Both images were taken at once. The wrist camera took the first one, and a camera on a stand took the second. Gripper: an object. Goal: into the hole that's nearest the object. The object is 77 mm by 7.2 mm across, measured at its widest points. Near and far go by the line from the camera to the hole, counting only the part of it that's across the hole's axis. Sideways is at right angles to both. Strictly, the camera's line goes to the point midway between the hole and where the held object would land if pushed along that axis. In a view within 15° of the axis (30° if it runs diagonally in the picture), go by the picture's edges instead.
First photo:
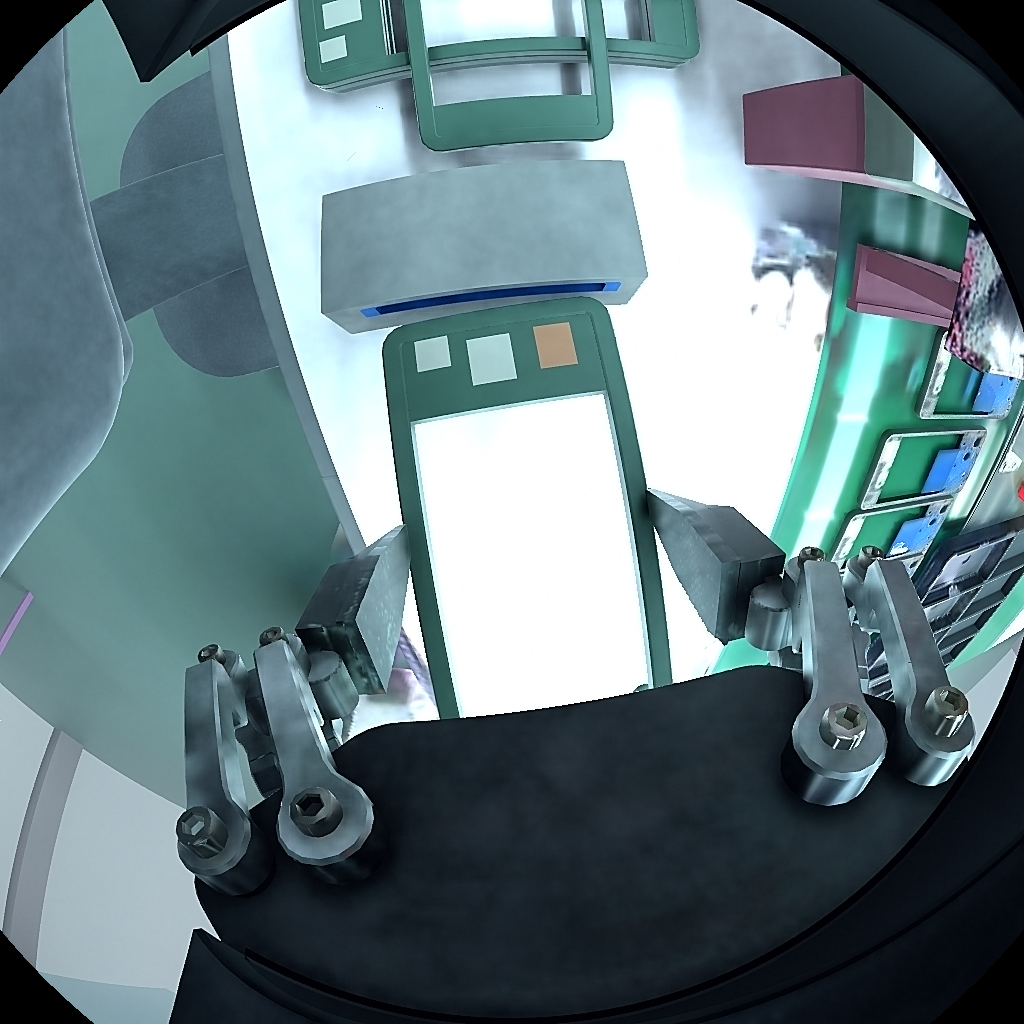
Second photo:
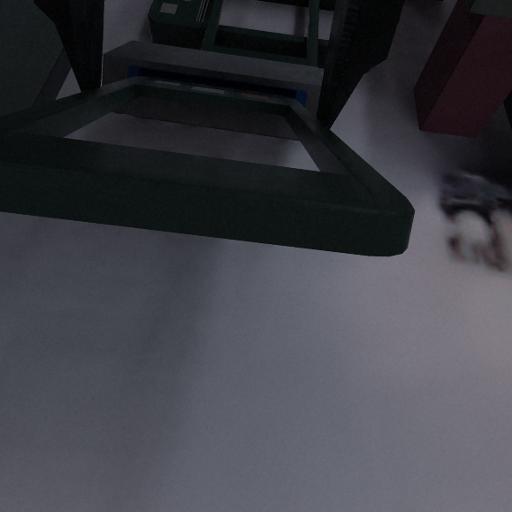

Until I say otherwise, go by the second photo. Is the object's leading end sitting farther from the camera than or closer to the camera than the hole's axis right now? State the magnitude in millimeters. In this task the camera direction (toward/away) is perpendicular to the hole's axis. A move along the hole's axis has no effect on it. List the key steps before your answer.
The second photo: leading end at [215, 93], hole at [216, 87]
The first photo: leading end at [492, 311], hole at [490, 294]
Let g be the gap along the axis, d the offset away from the second photo's camera, and s the offset to the right in the second photo
s ≈ 0.9 mm
In the second photo it looks 3.2 mm out along the axis: 0.26 g + 0.97 d - 0.01 s = 3.2
In the first photo it looks 5.9 mm out along the axis: 0.94 g + 0.33 d + 0.11 s = 5.9
Solving: g = 5.5 mm, d = 1.8 mm
Answer: farther, 1.8 mm
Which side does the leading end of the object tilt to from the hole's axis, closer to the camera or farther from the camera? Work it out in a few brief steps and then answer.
Leading end at [215, 93]
50 mm back along its center line: [210, 106]
If it were straight, that would be at [199, 125]
The difference has a component of 21.2 px closer to the camera
At about 2.5 px/mm, that's 21.2 / 2.5 = 8.5 mm
Its rear end leans asin(8.5 / 50) = 10° that way, so its leading end points farther from the camera
Answer: farther
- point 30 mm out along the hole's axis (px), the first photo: [498, 379]
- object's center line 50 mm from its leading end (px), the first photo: [516, 453]
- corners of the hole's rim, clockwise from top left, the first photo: [374, 307], [606, 282], [602, 291], [380, 314]
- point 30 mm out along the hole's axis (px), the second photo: [208, 103]
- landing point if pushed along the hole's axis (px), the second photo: [216, 91]
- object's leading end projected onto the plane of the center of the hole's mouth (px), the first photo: [491, 296]
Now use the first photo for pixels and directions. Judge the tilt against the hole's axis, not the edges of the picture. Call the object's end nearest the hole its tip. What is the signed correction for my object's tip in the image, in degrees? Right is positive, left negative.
4°
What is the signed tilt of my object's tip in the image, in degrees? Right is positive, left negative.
-4°
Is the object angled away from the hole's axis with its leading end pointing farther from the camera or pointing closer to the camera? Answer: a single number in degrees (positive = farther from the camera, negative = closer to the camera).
+9
